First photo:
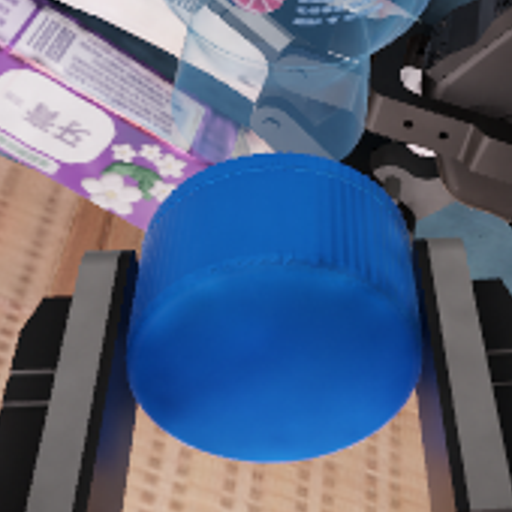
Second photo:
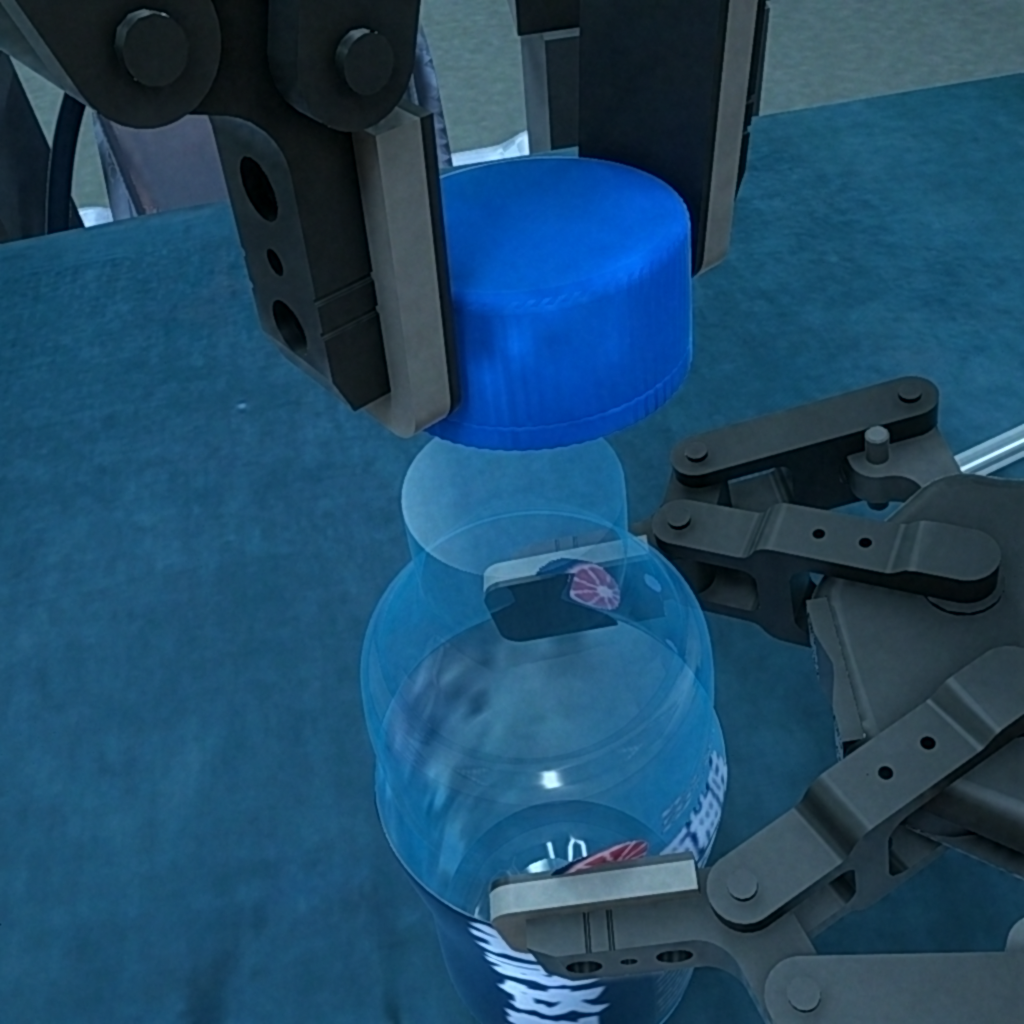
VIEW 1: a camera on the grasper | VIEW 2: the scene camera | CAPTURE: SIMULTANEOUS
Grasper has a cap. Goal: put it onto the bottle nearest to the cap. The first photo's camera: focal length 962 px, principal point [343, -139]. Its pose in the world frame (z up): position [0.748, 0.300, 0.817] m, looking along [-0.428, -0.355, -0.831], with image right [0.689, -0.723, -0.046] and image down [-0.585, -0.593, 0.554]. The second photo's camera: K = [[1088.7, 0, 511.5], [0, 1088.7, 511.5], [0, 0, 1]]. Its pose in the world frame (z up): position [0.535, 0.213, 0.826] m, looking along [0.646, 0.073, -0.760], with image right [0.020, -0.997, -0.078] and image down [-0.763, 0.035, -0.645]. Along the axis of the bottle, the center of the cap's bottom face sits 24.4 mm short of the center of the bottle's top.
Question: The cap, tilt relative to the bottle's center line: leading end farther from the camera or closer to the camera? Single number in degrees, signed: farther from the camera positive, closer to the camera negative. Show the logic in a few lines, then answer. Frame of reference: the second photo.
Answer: Leading end at [536, 360]
20 mm back along its center line: [521, 219]
If it were straight, that would be at [526, 234]
The difference has a component of 17.2 px farther from the camera
At about 4.94 px/mm, that's 17.2 / 4.94 = 3.5 mm
Its tail end leans asin(3.5 / 20) = 10° that way, so its leading end points closer to the camera
=> -10

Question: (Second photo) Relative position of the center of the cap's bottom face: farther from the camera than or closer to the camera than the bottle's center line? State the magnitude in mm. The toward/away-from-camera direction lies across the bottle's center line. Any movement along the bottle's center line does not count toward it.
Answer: farther, 0.1 mm

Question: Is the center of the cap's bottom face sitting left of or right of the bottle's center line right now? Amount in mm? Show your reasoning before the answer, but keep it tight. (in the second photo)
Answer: Leading end at [536, 360], bottle at [512, 486]
Gap along the axis ≈ 24.4 mm
Pushed straight on, it lands at [546, 483]
Its miss has a component of 34.4 px right
Scale that way ≈ 6.68 px/mm
Offset = 34.4 / 6.68 = 5.1 mm
=> right, 5.1 mm

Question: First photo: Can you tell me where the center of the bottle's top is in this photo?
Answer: [267, 114]

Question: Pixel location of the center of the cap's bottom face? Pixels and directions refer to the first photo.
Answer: [277, 253]

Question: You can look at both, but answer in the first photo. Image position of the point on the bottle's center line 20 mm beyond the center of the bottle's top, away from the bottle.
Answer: [253, 214]

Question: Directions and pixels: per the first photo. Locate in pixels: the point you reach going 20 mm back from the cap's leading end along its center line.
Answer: [275, 372]

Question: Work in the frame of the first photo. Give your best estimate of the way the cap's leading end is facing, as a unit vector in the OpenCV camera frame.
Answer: [-0.05, -0.43, 0.90]

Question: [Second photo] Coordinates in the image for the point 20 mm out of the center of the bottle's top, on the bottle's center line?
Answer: [500, 389]

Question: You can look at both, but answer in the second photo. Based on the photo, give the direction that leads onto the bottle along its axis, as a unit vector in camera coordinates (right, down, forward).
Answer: [0.08, 0.64, 0.76]

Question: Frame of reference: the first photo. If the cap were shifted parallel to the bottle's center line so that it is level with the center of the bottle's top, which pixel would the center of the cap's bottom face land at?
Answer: [291, 128]

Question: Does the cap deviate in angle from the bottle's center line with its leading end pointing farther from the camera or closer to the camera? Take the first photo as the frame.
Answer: farther

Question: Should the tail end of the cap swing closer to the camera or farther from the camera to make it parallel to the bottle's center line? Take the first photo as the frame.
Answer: farther
